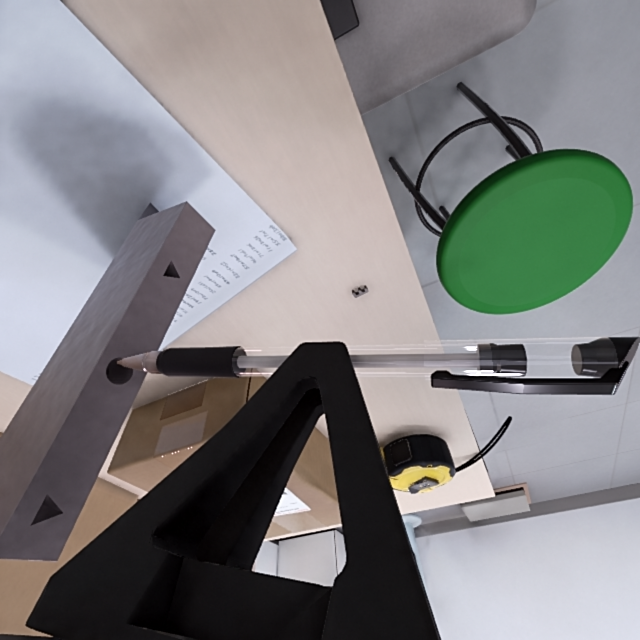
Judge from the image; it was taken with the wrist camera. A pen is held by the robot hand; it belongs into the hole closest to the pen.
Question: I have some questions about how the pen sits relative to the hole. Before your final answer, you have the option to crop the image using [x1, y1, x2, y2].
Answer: [40, 310, 190, 460]
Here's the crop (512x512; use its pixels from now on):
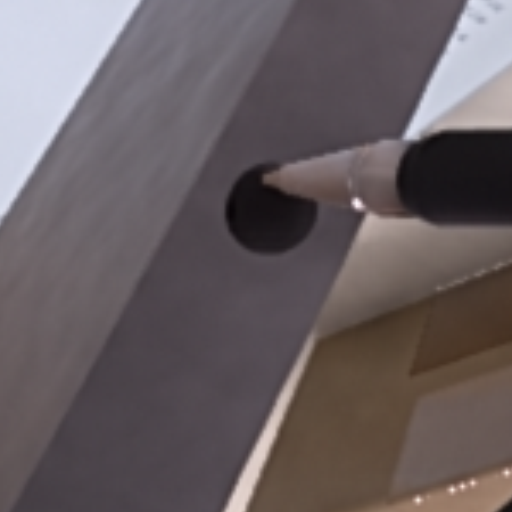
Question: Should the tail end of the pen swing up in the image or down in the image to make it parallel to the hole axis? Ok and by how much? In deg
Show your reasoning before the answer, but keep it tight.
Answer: Leading end at (265, 179)
20 mm back along its center line: (410, 178)
If it were straight, that would be at (372, 174)
The difference has a component of 4.8 px down in the image
At about 9.55 px/mm, that's 4.8 / 9.55 = 0.5 mm
Its tail end leans asin(0.5 / 20) = 1° that way, so its leading end points up in the image
Answer: 1 deg up
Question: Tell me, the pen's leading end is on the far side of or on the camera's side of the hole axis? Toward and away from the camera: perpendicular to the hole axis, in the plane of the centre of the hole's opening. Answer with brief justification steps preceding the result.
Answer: Leading end at (265, 179), hole at (273, 207)
Gap along the axis ≈ 10.9 mm
Pushed straight in, it lands at (213, 181)
Its miss has a component of 60.6 px towards the camera
Scale that way ≈ 8.55 px/mm
Offset = 60.6 / 8.55 = 7.1 mm
Answer: Camera's side
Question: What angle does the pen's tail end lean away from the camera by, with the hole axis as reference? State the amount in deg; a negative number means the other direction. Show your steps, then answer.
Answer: If it were straight, the pen would be seen about 29° from end-on
It's seen about 43° from end-on
Its tail end leans 43 - 29 = 14° away from the camera, so its leading end points towards the camera
Answer: 14
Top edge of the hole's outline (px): (274, 160)
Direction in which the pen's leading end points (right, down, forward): [-0.95, 0.04, 0.31]
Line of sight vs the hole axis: 29 deg
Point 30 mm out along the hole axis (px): (427, 204)
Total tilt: 14 deg
